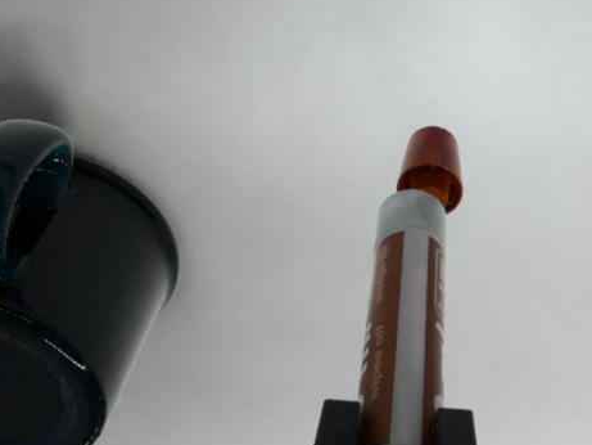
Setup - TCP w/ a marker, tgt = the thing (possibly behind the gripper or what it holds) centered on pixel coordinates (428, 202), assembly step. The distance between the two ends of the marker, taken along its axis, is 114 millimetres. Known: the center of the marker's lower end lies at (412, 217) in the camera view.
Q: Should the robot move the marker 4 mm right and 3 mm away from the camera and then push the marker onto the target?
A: Yes. It's already straight, so go ahead.

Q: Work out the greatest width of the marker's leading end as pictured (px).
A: 69 px

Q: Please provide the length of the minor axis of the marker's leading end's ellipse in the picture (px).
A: 56 px

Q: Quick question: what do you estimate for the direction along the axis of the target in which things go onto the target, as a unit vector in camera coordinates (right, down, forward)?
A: [0.05, -0.60, 0.80]

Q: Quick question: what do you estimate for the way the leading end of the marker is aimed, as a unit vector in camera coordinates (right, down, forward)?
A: [0.04, -0.61, 0.79]

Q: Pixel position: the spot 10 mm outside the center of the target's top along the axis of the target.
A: (427, 223)

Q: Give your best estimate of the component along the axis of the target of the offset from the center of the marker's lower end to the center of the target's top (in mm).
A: 12 mm

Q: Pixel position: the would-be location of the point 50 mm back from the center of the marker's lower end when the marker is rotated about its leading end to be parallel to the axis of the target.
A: (400, 354)

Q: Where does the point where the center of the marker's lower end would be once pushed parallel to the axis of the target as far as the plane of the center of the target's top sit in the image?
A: (414, 190)
